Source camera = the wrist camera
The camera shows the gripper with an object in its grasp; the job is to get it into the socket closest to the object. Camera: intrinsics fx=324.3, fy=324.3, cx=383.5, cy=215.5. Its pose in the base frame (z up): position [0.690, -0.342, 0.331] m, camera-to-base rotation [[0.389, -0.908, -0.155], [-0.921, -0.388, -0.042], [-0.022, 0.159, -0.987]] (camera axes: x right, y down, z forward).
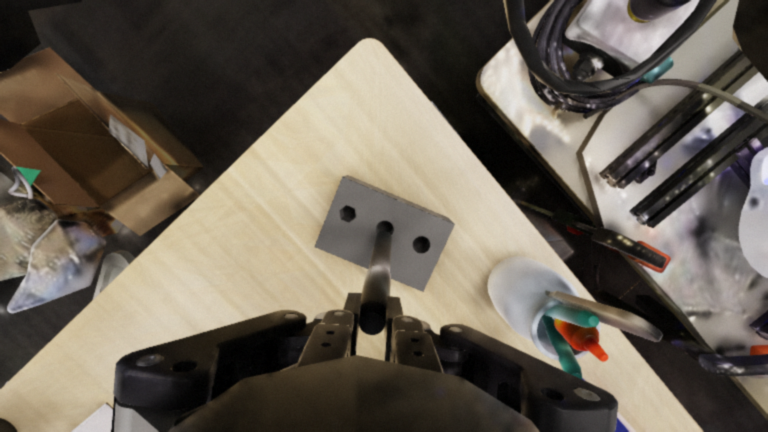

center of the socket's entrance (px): (384, 229)
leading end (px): (383, 238)
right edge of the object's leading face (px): (392, 238)
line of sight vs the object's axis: 19°
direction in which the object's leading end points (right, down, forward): [0.04, -0.25, 0.97]
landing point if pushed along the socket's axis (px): (383, 236)

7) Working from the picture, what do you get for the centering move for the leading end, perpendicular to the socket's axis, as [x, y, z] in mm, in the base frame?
[6.8, 2.0, 0.0]

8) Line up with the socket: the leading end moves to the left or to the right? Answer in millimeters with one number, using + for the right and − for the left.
0.8

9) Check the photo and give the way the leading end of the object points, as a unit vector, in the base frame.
[0.10, 0.02, -0.99]

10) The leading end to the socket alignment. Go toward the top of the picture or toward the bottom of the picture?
up

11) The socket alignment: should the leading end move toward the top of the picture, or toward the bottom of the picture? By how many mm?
7.1 mm up

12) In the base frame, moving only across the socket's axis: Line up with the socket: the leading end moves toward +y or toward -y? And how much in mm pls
2.0 mm +y

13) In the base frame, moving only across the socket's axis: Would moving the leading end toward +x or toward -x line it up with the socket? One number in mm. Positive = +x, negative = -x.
6.8

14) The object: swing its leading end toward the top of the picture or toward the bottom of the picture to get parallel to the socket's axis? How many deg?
6° down

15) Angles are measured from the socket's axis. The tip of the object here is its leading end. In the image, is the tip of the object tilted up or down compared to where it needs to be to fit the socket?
up

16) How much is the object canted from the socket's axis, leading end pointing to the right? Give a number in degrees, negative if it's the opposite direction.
1
